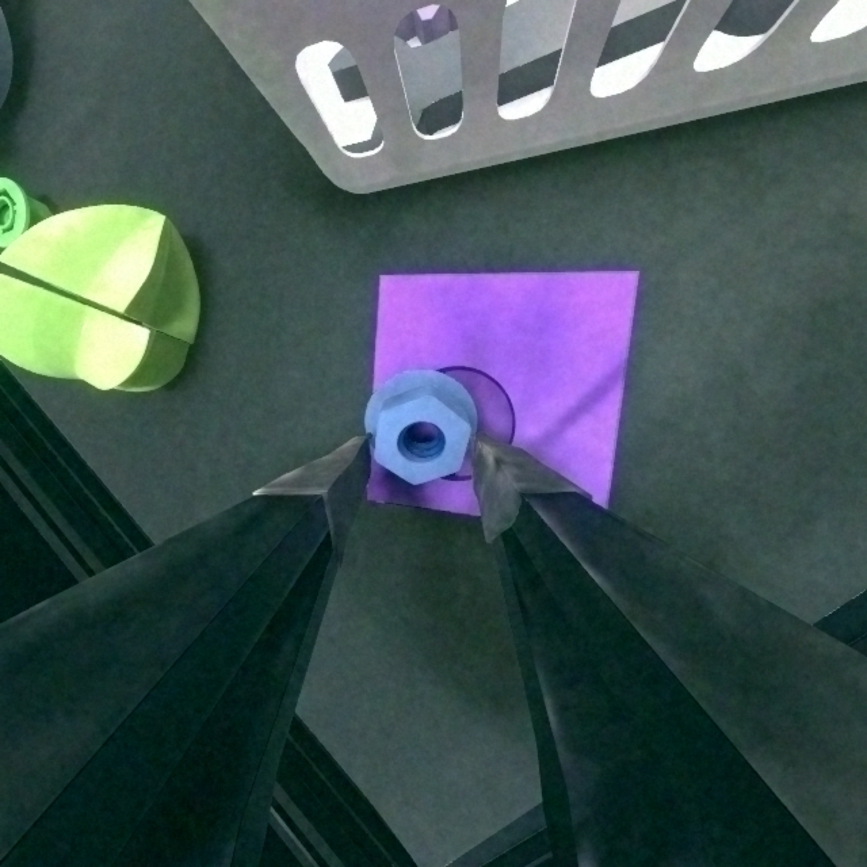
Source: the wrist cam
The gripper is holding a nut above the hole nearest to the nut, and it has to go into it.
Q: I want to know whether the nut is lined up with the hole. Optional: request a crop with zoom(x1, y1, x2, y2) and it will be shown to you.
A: zoom(280, 280, 610, 610)
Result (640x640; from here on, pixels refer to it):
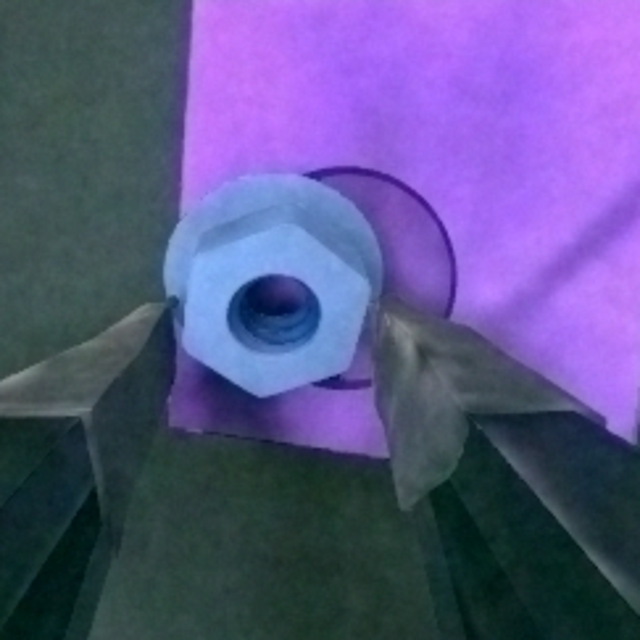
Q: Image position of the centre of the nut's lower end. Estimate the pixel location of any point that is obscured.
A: (274, 279)
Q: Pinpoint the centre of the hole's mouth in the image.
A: (340, 279)
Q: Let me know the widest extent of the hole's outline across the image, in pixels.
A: 224 px
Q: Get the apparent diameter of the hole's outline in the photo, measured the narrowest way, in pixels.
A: 223 px
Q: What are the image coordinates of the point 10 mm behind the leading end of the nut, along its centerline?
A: (274, 309)
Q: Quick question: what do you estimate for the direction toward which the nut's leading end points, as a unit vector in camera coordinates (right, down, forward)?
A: [-0.04, -0.45, 0.89]
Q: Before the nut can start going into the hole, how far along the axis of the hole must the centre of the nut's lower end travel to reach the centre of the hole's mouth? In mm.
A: Can't tell exactly from nearly end-on: about 6 to 17 mm. A look from the side would help.
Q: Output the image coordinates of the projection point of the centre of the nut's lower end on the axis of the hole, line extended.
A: (335, 281)
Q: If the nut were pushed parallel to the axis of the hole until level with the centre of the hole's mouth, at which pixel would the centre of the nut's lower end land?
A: (286, 278)
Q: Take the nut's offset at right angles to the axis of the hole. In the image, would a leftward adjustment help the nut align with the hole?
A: No
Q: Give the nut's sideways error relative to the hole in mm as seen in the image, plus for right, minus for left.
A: -9.6 mm
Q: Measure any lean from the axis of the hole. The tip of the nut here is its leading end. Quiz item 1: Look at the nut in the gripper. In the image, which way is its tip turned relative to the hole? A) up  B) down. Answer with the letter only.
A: A
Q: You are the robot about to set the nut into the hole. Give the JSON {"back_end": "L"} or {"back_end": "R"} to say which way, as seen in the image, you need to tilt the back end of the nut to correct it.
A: {"back_end": "L"}
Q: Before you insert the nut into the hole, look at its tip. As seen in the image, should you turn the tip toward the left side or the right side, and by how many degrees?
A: The right side, 12 degrees
